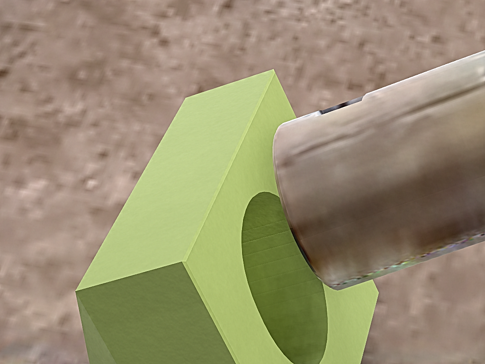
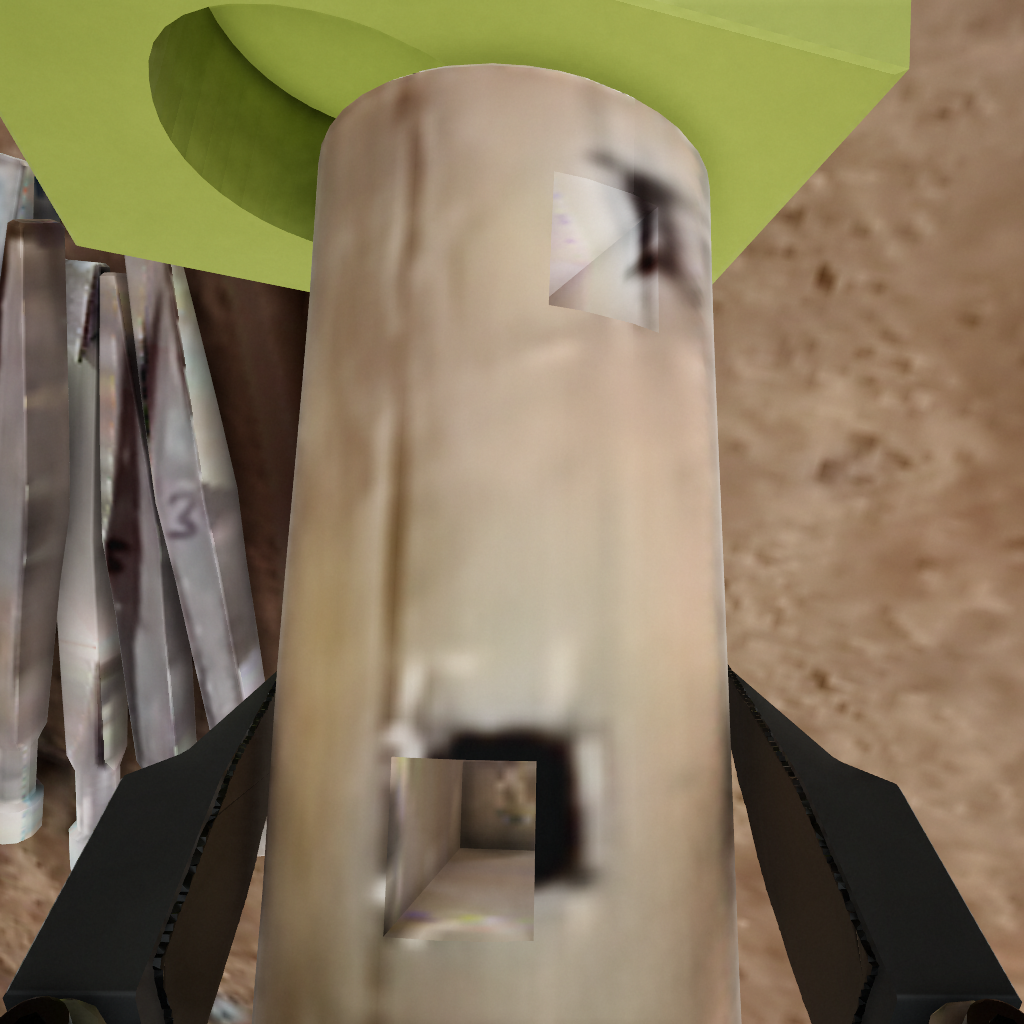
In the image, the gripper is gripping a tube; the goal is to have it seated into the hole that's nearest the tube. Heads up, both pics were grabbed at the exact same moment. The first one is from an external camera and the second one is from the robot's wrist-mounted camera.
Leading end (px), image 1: (306, 209)
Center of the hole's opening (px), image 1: (286, 281)
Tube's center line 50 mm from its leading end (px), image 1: (436, 165)
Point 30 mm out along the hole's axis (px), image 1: (365, 260)
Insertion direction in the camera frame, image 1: [-0.88, 0.26, 0.39]
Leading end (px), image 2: (507, 193)
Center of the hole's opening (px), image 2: (339, 156)
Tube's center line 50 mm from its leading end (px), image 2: (500, 486)
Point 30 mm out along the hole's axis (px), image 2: (309, 315)
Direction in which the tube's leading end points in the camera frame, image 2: [0.02, -0.98, 0.21]
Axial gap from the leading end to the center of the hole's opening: 7 mm
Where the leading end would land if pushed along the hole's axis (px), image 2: (512, 157)
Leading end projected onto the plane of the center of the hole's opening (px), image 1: (290, 213)
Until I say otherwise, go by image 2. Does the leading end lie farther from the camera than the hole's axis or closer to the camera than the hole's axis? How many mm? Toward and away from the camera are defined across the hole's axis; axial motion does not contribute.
Closer, 11 mm
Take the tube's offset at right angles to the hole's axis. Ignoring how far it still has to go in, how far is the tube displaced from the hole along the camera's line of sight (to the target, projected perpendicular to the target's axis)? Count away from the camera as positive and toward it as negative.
-11 mm
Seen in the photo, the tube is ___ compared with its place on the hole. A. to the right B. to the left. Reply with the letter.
A
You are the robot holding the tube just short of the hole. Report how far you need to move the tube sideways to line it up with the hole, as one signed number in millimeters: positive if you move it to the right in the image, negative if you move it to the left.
-29 mm
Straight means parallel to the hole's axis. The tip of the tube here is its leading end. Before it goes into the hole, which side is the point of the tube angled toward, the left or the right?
It's angled toward the left.
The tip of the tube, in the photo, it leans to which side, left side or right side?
left
